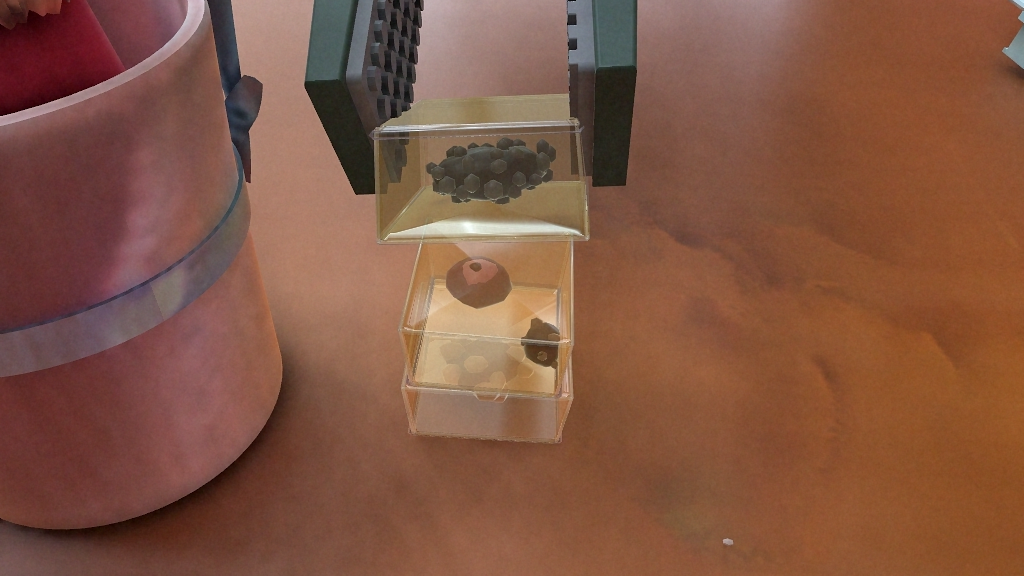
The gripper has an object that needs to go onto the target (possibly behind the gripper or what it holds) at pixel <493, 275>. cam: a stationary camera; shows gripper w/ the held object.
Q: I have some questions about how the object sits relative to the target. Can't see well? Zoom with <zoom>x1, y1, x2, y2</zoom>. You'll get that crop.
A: <zoom>220, 10, 640, 430</zoom>
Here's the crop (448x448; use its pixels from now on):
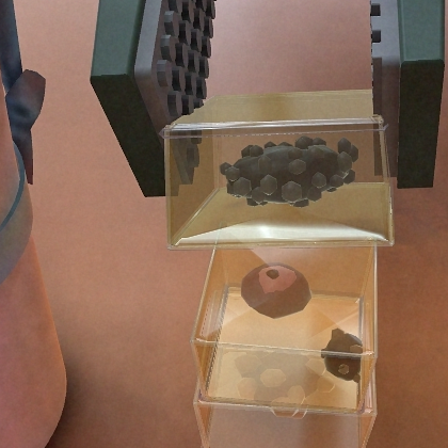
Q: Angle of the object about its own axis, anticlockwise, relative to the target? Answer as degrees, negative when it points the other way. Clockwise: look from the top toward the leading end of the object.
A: -2
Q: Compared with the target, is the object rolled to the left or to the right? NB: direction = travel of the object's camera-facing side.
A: Left
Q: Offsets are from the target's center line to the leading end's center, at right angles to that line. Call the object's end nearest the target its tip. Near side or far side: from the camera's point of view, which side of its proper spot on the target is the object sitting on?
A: Near side
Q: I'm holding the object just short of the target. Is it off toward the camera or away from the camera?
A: It's off toward the camera.
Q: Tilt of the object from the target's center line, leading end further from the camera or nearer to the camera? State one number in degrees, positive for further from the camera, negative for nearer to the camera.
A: -21
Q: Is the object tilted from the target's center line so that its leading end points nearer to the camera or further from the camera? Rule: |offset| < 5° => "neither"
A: Nearer
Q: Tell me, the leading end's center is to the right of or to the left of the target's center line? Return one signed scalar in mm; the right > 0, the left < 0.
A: -0.4
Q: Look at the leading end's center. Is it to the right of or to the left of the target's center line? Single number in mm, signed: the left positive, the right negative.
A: 0.4
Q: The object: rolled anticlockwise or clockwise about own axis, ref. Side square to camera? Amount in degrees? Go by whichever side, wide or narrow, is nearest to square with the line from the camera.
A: Clockwise, 8°
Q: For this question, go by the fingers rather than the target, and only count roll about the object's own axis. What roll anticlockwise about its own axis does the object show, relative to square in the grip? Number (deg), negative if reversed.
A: -1
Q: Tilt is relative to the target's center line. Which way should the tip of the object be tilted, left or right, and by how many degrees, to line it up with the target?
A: Left, 6 degrees
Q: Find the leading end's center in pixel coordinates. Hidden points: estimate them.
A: (292, 215)
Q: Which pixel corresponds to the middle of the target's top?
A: (291, 283)
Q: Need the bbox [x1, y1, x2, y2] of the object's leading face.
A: [165, 186, 394, 251]
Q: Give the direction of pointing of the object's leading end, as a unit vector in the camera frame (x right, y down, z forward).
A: [0.05, 0.93, 0.37]
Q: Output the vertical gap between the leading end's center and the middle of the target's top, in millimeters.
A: 19.2 mm
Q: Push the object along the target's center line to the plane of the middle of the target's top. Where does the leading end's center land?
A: (287, 310)
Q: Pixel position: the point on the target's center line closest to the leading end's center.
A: (296, 189)
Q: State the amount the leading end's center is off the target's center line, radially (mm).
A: 6.8 mm
